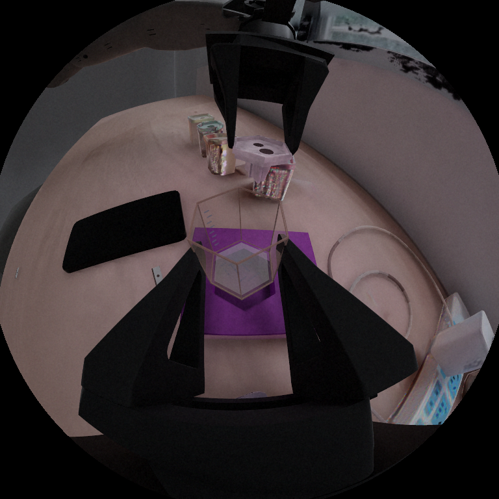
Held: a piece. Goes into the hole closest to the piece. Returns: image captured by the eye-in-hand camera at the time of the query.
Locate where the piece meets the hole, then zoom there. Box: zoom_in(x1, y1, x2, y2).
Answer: zoom_in(170, 160, 330, 320)
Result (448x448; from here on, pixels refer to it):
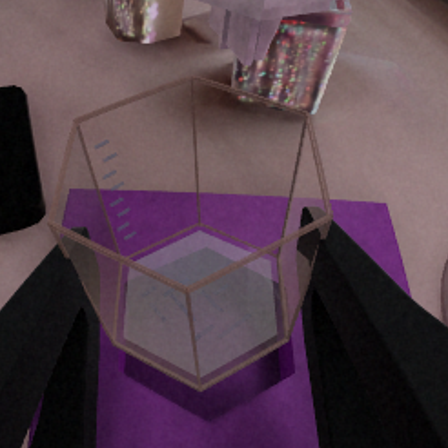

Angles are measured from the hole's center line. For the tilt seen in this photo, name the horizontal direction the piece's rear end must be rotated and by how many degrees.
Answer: Right, 6°

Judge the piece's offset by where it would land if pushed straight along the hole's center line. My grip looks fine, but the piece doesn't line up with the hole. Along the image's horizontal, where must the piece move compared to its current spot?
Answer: To the right of it.

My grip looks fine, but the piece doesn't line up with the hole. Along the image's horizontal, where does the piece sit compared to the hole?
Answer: To the left of it.

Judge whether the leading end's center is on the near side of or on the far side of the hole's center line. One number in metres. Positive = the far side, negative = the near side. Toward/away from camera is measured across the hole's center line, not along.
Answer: 0.0033

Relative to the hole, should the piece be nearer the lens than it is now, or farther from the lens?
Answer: Nearer

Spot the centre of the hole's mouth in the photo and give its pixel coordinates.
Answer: (206, 327)

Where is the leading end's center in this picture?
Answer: (200, 300)

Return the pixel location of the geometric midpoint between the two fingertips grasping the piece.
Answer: (194, 240)

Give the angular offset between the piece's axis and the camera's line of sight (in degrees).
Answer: 30

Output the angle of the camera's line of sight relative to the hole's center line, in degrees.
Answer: 26

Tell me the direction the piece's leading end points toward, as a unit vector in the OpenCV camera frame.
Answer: [0.00, 0.58, 0.81]

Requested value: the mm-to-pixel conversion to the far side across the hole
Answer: 3.8

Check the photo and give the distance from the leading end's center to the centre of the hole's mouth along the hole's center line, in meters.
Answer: 0.0064

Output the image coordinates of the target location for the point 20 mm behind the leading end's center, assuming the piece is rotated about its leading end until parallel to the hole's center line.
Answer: (206, 249)
